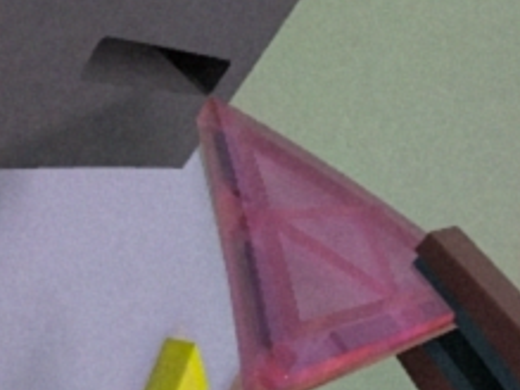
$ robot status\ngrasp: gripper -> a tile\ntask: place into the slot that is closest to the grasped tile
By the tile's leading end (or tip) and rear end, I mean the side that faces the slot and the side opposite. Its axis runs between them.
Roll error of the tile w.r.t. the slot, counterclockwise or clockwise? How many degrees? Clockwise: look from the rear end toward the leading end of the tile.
counterclockwise, 1 degree
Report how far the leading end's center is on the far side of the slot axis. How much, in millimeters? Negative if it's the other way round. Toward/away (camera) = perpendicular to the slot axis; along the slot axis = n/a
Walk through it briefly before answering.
Leading end at (204, 108), slot at (162, 69)
Gap along the axis ≈ 9.9 mm
Pushed straight in, it lands at (167, 72)
Its miss has a component of 6.4 px away from the camera
Scale that way ≈ 2.84 px/mm
Offset = 6.4 / 2.84 = 2.3 mm
=> +2.3
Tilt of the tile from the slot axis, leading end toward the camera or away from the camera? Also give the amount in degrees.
away, 1 degree
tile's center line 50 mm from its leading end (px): (410, 323)
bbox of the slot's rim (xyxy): [76, 35, 233, 97]
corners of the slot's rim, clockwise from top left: (102, 35), (233, 61), (208, 97), (76, 80)
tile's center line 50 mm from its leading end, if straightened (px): (397, 336)
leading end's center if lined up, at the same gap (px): (199, 105)
